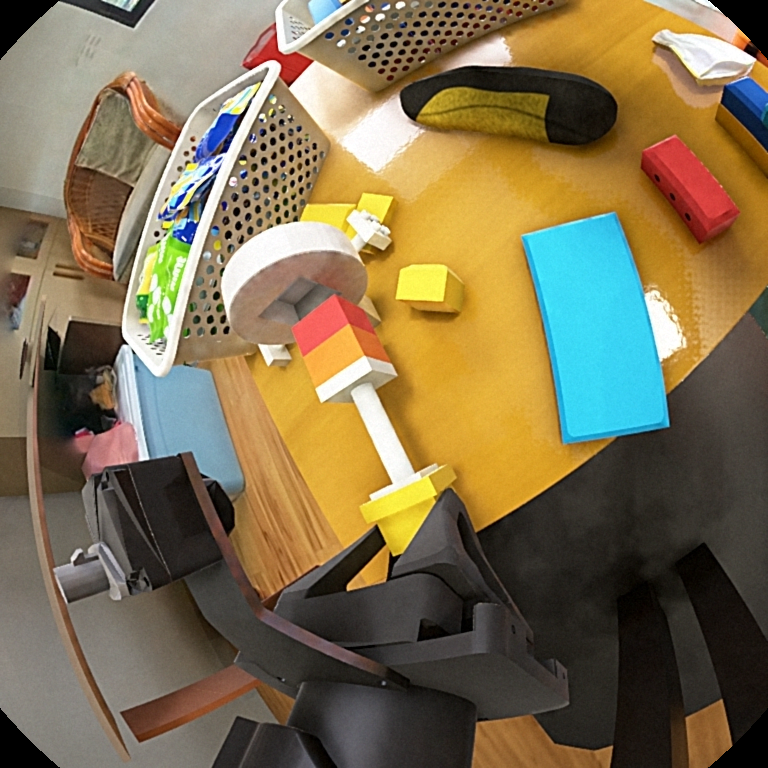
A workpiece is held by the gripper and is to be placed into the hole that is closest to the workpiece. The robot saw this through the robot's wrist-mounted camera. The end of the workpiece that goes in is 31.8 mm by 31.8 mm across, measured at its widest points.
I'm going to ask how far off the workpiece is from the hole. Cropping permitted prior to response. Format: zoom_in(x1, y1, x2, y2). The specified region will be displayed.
zoom_in(160, 200, 510, 550)
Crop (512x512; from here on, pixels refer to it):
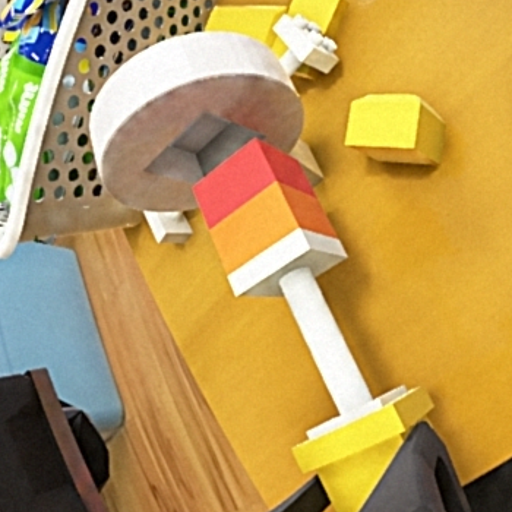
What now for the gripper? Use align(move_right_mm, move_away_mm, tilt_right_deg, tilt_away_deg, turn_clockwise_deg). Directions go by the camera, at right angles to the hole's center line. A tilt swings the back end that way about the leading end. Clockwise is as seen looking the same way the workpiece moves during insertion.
align(-12.1, -2.3, -2, -2, -5)
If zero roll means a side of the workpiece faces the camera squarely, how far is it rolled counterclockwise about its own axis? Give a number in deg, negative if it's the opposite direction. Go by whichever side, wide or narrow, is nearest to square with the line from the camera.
24
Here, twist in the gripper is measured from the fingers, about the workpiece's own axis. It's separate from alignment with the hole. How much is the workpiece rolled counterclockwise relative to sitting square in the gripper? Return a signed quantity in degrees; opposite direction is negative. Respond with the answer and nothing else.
-3
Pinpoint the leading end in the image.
(246, 173)
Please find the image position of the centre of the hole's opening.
(205, 152)
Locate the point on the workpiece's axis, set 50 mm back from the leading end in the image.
(298, 285)
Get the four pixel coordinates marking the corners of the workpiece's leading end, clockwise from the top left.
(192, 187), (255, 137), (297, 160), (239, 202)
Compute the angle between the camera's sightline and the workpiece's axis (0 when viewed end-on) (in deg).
61°
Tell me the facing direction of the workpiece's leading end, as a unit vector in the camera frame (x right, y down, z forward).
[-0.43, -0.87, 0.26]
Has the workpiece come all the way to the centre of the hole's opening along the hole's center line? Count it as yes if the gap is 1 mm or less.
no
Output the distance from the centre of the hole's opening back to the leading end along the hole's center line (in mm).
15 mm
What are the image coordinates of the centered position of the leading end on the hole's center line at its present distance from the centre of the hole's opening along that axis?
(216, 182)
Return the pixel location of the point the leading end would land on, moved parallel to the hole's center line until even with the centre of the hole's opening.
(234, 144)
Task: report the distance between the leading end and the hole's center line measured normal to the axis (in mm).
12 mm
